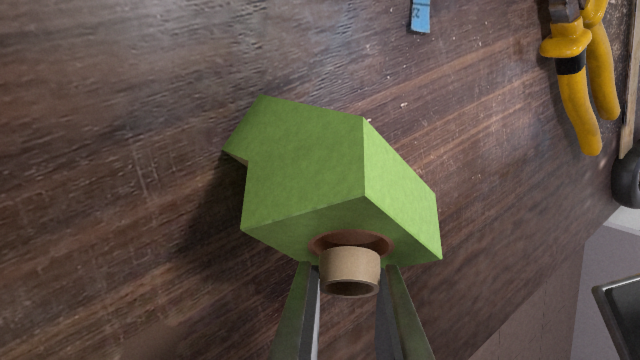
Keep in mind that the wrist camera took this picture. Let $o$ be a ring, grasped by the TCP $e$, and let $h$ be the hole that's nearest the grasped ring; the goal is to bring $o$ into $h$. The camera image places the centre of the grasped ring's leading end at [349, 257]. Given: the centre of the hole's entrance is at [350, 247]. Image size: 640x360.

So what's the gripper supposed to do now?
It's lined up and straight, so push it straight in.
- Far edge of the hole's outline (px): [350, 261]
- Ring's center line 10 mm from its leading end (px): [349, 286]
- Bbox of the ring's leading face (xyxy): [319, 246, 380, 267]
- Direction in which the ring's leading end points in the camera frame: [0.04, -0.87, 0.49]
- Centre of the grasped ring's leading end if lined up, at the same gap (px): [350, 255]
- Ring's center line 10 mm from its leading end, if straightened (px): [349, 286]
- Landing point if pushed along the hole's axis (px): [349, 249]
